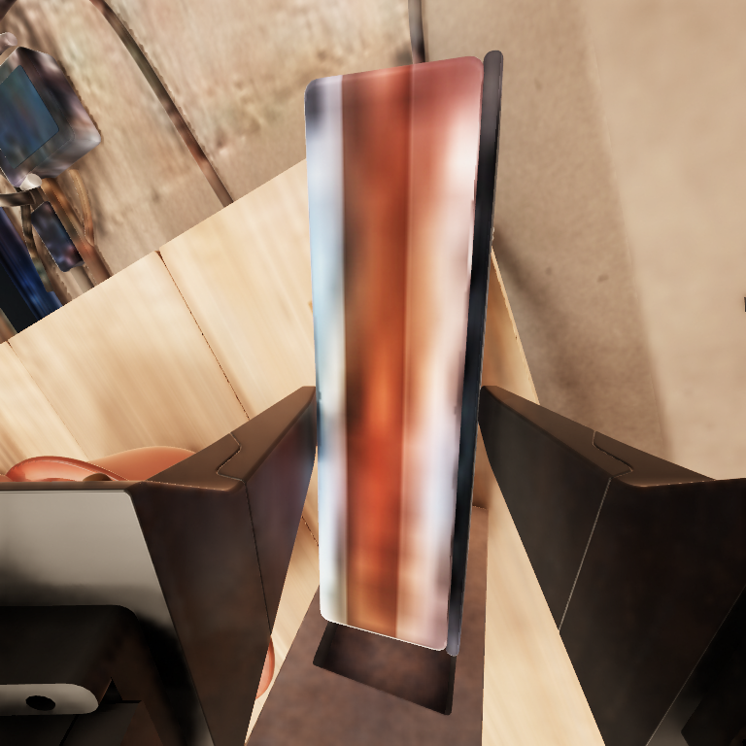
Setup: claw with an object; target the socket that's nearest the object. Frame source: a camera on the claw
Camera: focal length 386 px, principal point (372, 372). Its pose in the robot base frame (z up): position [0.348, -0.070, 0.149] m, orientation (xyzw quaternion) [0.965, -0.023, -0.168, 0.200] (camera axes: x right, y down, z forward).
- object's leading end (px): (406, 572)
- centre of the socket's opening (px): (399, 602)
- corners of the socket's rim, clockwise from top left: (365, 527), (465, 556), (451, 717), (311, 664)
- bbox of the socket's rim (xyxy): [311, 527, 465, 717]
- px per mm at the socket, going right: 2.8
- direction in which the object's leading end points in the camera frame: [-0.01, 0.97, 0.24]
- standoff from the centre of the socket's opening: 15.9 mm
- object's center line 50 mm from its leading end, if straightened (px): (424, 454)
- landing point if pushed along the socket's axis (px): (401, 602)
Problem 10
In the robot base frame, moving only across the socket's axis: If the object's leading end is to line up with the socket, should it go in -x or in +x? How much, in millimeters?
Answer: -x, 0.7 mm
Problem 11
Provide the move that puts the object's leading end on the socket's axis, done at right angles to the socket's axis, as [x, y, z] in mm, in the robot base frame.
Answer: [-0.7, 0.1, 0.3]
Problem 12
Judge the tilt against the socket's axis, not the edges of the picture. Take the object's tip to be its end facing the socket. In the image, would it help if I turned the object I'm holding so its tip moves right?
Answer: No
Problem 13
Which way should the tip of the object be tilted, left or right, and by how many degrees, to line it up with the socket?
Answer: Left, 5.8 degrees
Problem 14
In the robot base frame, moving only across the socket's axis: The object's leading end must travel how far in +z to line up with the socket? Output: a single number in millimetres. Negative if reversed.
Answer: +0.3
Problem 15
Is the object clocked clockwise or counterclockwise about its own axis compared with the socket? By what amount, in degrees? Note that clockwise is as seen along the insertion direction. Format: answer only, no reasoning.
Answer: clockwise, 0.9 deg
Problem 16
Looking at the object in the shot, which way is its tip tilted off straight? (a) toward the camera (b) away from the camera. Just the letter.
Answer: a
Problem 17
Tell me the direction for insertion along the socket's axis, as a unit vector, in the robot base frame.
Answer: [-0.19, -0.98, 0.00]
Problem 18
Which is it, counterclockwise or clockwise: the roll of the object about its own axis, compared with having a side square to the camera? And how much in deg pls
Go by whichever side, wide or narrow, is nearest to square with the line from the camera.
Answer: clockwise, 10.8 deg
